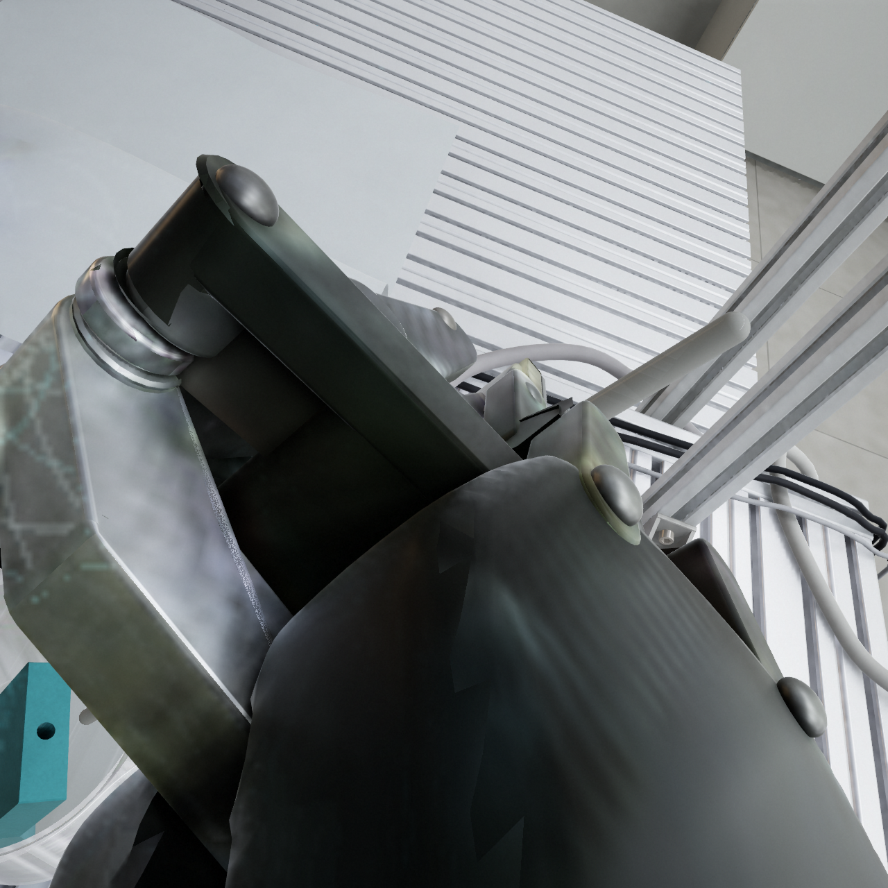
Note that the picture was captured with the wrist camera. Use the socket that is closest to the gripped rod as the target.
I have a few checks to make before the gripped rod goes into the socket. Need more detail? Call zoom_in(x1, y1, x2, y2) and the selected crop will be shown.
zoom_in(20, 680, 120, 780)
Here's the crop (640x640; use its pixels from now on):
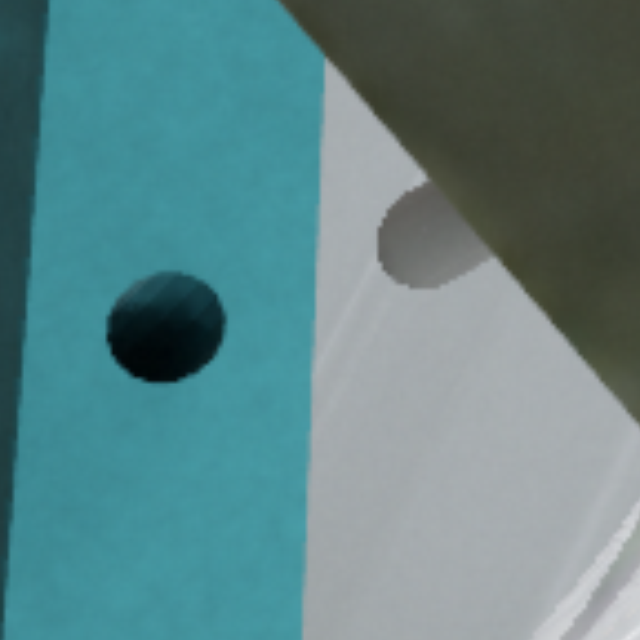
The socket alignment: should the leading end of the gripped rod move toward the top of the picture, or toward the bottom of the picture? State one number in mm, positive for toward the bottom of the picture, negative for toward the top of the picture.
-2
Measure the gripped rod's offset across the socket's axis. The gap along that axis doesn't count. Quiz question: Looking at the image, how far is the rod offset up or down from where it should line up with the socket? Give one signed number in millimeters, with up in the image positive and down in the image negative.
-2 mm
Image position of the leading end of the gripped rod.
(410, 248)
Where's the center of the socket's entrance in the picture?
(166, 327)
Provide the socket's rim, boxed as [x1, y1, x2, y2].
[106, 272, 225, 383]
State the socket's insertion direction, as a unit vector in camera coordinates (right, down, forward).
[-0.65, 0.55, 0.52]
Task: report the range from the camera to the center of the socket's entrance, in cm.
31.8 cm
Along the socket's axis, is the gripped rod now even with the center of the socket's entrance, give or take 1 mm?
No
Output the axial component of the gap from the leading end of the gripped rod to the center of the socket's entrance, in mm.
23 mm
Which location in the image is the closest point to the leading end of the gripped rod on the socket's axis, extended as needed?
(317, 182)
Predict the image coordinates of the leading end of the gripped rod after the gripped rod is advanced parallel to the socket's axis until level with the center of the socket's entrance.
(256, 390)
